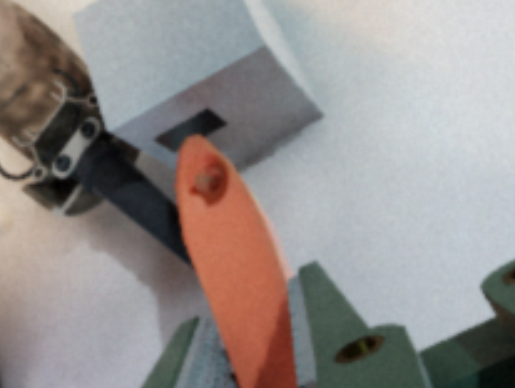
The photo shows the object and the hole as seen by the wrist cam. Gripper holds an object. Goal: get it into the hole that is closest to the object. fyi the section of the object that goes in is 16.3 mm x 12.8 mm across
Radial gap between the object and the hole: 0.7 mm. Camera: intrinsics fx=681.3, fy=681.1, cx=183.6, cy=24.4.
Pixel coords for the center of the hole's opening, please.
(190, 131)

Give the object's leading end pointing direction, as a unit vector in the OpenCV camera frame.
[-0.23, -0.64, 0.73]

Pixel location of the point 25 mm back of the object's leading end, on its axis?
(223, 225)

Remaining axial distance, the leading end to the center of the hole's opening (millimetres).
3.4 mm

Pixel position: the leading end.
(198, 147)

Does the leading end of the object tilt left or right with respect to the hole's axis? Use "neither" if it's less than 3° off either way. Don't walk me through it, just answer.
neither

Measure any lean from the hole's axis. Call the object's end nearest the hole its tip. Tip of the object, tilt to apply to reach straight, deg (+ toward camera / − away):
13.2°

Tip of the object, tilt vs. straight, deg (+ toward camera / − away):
-13.2°

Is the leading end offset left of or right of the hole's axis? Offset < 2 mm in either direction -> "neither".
neither

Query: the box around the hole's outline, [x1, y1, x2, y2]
[151, 107, 228, 153]

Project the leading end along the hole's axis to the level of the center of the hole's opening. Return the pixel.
(194, 136)

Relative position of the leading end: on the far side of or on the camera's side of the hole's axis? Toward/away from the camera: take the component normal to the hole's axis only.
Far side

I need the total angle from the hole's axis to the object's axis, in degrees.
13.4
